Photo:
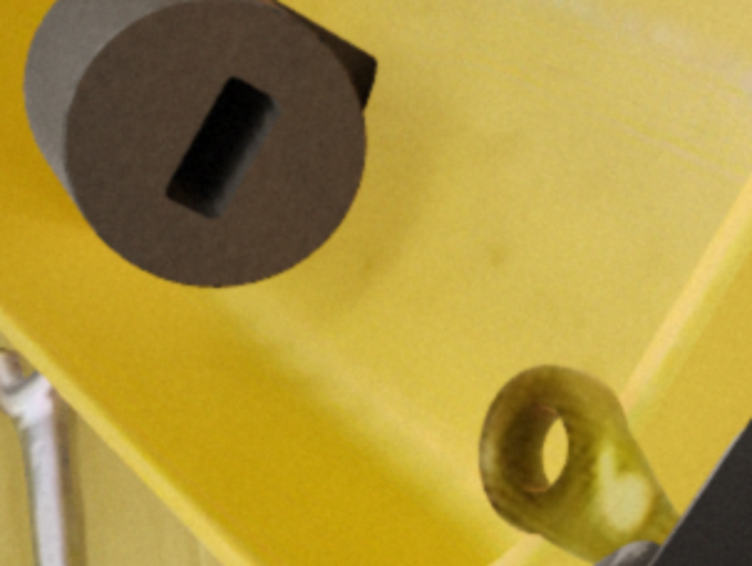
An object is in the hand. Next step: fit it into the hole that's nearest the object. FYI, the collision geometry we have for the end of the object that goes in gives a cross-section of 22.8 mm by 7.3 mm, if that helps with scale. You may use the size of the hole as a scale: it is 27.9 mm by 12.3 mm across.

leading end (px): (506, 405)
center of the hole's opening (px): (224, 149)
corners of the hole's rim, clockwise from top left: (230, 73), (285, 104), (217, 222), (161, 195)
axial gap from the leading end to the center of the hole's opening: 123 mm
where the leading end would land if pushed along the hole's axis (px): (238, 139)
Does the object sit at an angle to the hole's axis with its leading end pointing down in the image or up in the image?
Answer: up
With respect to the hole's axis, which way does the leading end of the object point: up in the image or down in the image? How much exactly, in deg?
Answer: 10 degrees up
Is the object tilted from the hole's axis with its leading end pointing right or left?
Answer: left
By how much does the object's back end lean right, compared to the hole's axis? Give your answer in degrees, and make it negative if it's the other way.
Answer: 7
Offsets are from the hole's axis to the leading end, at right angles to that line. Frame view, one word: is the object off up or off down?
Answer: up
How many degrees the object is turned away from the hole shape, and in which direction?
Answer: 9° counterclockwise
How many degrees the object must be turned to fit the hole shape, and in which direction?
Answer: 9° clockwise
